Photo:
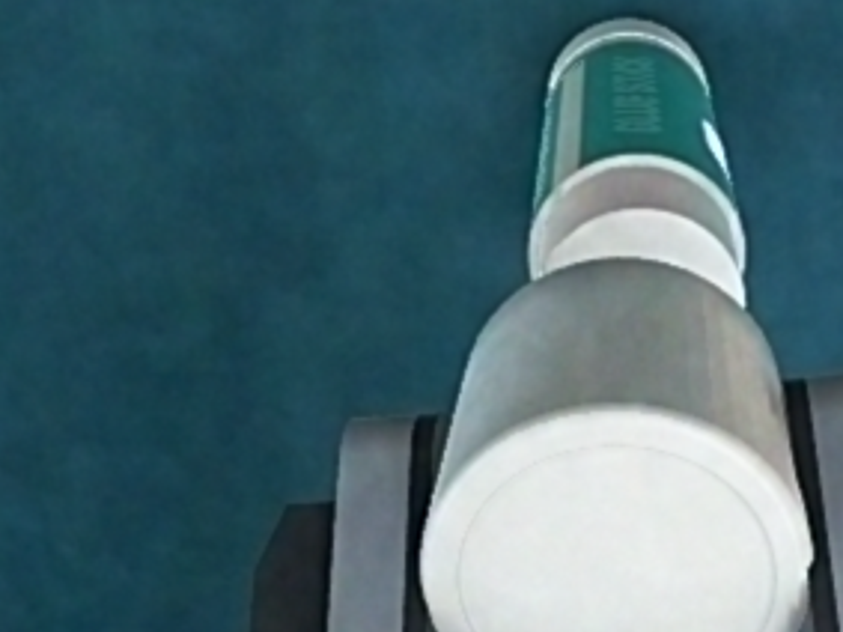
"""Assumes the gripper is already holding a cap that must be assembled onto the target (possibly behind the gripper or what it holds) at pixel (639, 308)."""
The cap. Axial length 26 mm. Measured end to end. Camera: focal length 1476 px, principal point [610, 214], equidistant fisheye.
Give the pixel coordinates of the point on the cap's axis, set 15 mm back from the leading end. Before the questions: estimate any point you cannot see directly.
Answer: [619, 499]
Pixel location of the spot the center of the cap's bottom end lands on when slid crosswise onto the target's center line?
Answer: [647, 487]
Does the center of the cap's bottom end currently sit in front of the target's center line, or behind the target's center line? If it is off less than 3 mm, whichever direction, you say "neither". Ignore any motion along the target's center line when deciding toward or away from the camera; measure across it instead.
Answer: in front
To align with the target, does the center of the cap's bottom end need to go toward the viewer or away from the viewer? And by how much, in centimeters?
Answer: 0.77 cm away
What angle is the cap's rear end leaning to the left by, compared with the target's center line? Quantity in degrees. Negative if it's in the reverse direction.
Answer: 1.1
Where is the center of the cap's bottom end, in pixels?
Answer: [622, 404]
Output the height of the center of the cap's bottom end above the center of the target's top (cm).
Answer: 3.65
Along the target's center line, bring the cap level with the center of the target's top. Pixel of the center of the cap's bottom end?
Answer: [619, 239]
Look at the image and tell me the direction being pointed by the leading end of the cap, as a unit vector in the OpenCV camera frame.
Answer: [0.02, -0.32, 0.95]
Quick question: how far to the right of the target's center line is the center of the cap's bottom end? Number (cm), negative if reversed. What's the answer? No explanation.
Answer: -0.18
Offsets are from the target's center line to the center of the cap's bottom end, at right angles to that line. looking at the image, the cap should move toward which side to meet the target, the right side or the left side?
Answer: the right side
